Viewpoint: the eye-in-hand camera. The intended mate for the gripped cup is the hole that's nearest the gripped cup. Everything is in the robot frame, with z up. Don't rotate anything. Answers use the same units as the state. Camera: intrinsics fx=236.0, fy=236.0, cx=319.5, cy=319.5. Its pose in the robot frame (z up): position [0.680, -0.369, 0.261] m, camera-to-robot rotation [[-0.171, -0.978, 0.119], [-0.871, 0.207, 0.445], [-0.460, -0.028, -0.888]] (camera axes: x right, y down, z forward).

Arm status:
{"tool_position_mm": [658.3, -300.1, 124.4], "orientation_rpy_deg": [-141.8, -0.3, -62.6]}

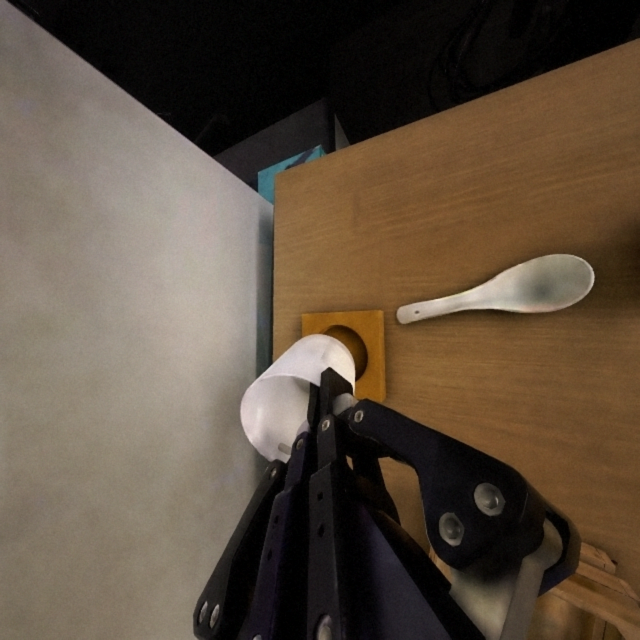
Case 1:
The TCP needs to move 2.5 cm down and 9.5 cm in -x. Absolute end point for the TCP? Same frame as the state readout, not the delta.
[563.3, -300.1, 99.4]

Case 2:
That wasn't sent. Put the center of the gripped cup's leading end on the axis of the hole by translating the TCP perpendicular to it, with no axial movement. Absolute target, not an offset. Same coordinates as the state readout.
[663.9, -302.2, 124.4]
